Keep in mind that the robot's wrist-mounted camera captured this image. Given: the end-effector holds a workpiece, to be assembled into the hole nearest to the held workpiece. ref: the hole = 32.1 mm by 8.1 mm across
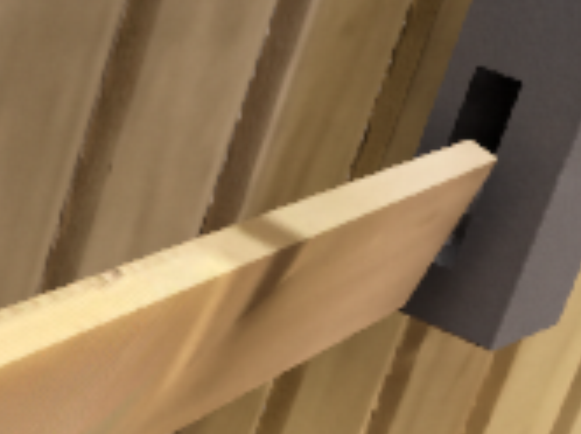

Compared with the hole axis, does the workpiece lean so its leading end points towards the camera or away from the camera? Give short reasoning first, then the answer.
Leading end at [435, 225]
50 mm back along its center line: [290, 292]
If it were straight, that would be at [316, 244]
The difference has a component of 32.1 px away from the camera
At about 6.78 px/mm, that's 32.1 / 6.78 = 4.7 mm
Its back end leans asin(4.7 / 50) = 5° that way, so its leading end points towards the camera
Final answer: Towards
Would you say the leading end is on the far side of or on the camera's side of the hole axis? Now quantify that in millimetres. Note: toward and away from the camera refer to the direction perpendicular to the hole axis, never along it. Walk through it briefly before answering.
Leading end at [435, 225], hole at [463, 168]
Gap along the axis ≈ 3.9 mm
Pushed straight in, it lands at [443, 223]
Its miss has a component of 25.4 px away from the camera
Scale that way ≈ 5.95 px/mm
Offset = 25.4 / 5.95 = 4.3 mm
Final answer: Far side, 4.3 mm
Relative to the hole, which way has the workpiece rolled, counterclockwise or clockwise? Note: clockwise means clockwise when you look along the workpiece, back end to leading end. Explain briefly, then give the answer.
Across its leading end, its midline runs from [421, 214] to [450, 235]
Matched to the hole, that would run from [420, 218] to [451, 231]
So it's rolled about 14° clockwise
Final answer: Clockwise
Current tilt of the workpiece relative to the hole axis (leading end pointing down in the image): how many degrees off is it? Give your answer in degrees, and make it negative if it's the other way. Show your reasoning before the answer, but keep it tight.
Leading end at [435, 225]
50 mm back along its center line: [290, 292]
If it were straight, that would be at [316, 244]
The difference has a component of 45.0 px down in the image
At about 7.36 px/mm, that's 45.0 / 7.36 = 6.1 mm
Its back end leans asin(6.1 / 50) = 7° that way, so its leading end points up in the image
Final answer: -7
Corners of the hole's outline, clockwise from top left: [476, 65], [523, 81], [451, 269], [407, 251]
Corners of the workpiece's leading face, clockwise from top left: [468, 138], [498, 158], [404, 307], [377, 286]
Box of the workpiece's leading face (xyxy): [377, 138, 498, 307]
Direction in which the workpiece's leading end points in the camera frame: [0.55, -0.27, 0.79]
